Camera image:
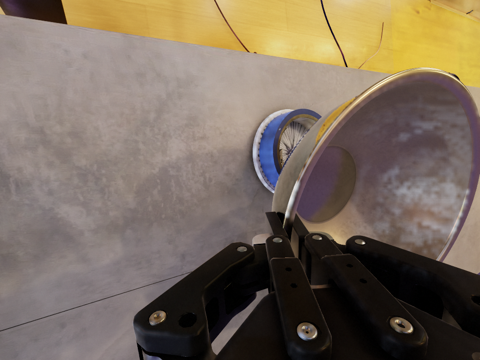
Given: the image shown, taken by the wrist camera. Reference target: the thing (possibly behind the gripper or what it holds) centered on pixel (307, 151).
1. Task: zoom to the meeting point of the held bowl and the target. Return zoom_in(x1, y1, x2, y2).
zoom_in(180, 50, 430, 300)
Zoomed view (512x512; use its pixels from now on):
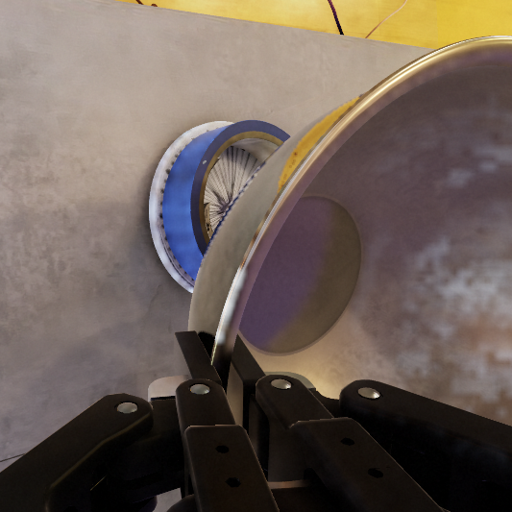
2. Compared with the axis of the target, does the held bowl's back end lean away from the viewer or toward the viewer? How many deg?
Toward, 5.1 degrees
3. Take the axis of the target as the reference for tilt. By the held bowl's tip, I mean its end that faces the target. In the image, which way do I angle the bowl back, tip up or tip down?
Tip down
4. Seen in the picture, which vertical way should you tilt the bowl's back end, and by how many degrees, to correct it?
Up, 14.0°
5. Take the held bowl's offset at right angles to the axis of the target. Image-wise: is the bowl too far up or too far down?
Too far down
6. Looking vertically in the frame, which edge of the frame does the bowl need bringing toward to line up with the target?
The top edge
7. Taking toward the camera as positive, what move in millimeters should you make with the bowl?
-4.5 mm
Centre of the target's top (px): x=261, y=208
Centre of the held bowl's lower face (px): x=298, y=277
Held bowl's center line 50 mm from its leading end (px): x=386, y=314
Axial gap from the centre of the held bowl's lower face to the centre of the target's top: 29.0 mm
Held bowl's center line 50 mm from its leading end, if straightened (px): x=397, y=283
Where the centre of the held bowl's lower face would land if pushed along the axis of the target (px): x=255, y=274
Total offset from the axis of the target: 35.4 mm
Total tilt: 14.9 degrees
